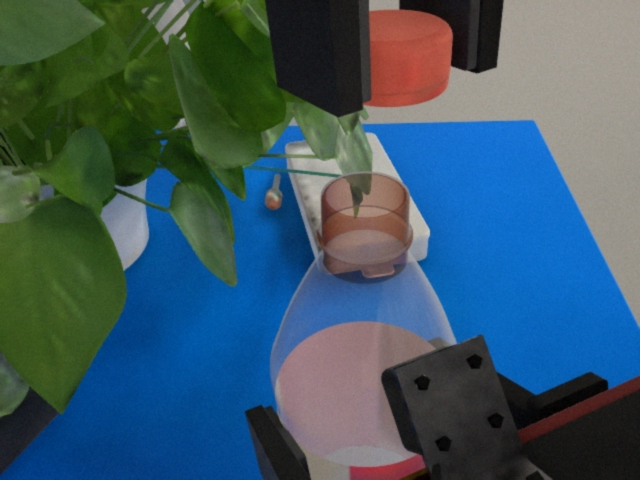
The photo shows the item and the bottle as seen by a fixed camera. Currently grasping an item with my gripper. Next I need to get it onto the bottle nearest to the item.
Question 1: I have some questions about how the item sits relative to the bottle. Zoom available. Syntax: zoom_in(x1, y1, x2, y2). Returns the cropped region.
zoom_in(220, 0, 530, 310)
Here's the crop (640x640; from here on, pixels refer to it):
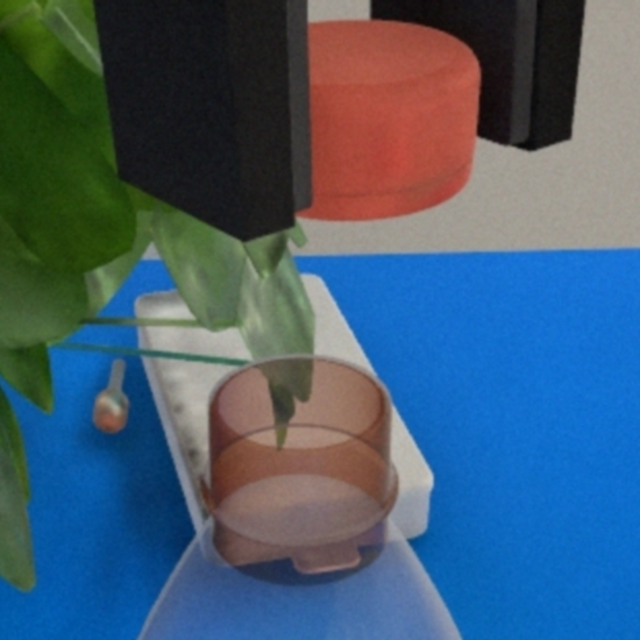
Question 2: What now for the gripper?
Swing the item's upper end 2° toward the viewer, pivoting on its leading end. Shift the item 5.8 mm to the left and 0.7 mm toward the viewer. Then guide it straight on.
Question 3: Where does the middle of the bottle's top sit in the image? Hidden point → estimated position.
[299, 401]
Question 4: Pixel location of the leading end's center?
[349, 173]
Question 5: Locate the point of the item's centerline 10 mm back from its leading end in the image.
[350, 93]
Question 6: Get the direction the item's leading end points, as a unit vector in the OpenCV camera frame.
[0.05, 0.82, 0.57]
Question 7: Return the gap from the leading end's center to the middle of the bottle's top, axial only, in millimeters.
33.1
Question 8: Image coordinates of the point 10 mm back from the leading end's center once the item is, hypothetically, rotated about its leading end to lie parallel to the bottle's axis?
[351, 94]
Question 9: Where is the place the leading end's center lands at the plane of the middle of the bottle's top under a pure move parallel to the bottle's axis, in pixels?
[341, 399]
